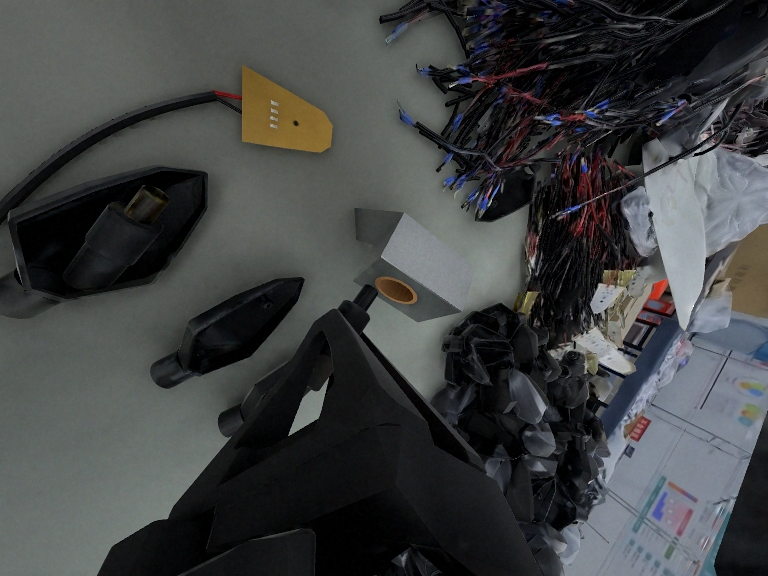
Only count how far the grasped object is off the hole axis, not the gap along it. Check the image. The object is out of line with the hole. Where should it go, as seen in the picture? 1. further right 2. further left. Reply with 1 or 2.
1
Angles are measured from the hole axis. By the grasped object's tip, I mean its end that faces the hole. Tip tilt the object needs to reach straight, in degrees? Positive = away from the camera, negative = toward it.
+5°
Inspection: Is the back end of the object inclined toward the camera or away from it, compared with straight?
The back end is inclined 5° away from the camera.
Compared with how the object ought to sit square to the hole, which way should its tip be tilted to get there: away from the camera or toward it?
Away from the camera
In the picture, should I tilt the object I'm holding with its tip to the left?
Yes
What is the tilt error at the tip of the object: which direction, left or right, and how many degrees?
Right, 7°
